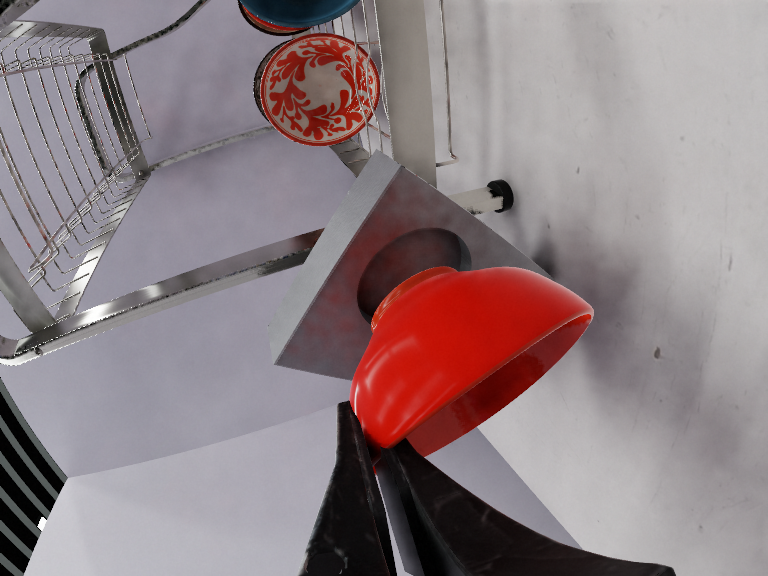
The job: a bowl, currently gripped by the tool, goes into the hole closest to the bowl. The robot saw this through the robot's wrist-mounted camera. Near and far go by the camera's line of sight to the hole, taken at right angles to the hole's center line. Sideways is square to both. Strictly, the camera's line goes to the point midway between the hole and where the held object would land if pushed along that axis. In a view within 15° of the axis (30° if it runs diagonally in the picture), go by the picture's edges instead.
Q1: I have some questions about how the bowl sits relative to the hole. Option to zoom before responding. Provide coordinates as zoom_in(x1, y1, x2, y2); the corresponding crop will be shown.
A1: zoom_in(280, 90, 590, 400)
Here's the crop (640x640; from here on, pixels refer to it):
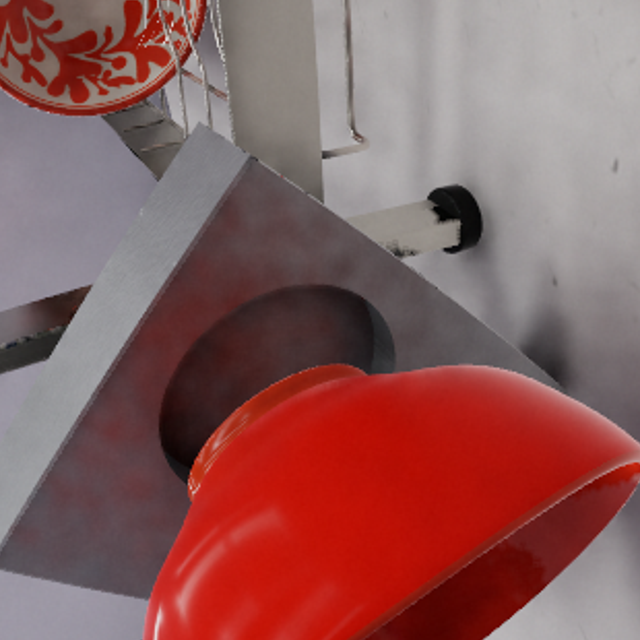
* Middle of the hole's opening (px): (284, 402)
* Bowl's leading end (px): (281, 442)
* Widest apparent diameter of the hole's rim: 260 px
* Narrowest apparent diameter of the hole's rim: 187 px
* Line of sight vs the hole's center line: 44.4°
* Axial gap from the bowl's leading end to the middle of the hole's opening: 9.4 mm
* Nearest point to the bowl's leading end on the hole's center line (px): (301, 425)
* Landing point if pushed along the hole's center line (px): (265, 418)

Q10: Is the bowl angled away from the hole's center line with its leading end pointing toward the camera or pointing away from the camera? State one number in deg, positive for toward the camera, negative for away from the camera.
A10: 16.3

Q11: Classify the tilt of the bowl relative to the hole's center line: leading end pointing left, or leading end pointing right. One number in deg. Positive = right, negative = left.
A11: -0.5
